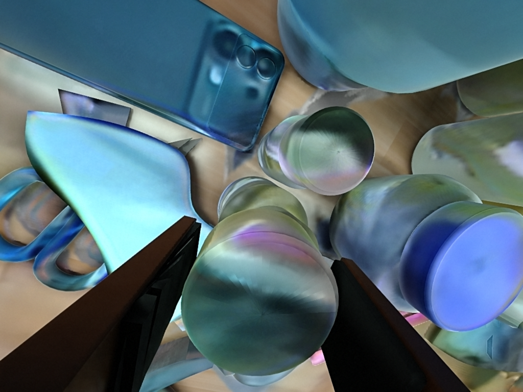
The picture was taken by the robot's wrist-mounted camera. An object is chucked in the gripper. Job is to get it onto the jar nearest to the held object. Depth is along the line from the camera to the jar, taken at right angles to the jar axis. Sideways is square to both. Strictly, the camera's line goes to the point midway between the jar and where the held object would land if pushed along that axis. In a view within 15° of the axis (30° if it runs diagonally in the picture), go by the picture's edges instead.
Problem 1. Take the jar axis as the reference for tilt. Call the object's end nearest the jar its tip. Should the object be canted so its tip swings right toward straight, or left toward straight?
Left
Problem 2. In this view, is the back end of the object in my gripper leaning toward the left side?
Yes
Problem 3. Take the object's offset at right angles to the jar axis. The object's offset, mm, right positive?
-10.1 mm
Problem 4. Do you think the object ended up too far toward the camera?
Yes
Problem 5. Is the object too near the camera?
Yes
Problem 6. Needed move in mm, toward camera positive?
-5.2 mm
